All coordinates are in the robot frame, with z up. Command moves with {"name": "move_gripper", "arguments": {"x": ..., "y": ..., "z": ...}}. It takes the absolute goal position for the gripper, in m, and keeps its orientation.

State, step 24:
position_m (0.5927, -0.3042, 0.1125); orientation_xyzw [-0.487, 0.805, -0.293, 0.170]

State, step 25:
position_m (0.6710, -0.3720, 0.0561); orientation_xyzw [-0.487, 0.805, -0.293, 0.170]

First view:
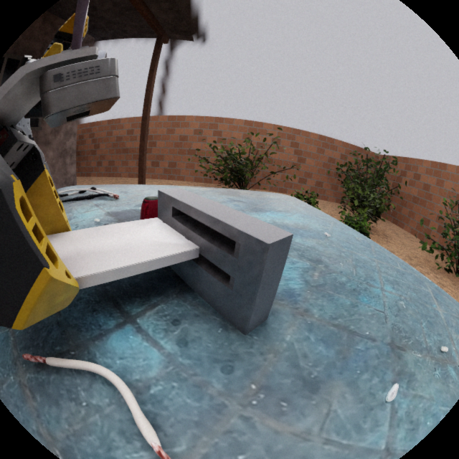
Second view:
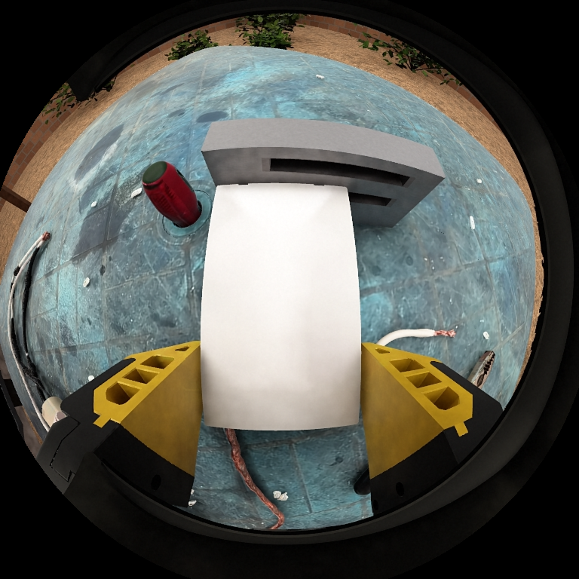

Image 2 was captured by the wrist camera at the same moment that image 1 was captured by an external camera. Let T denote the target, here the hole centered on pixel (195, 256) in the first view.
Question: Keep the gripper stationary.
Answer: {"name": "move_gripper", "arguments": {"x": 0.6710, "y": -0.3720, "z": 0.0561}}
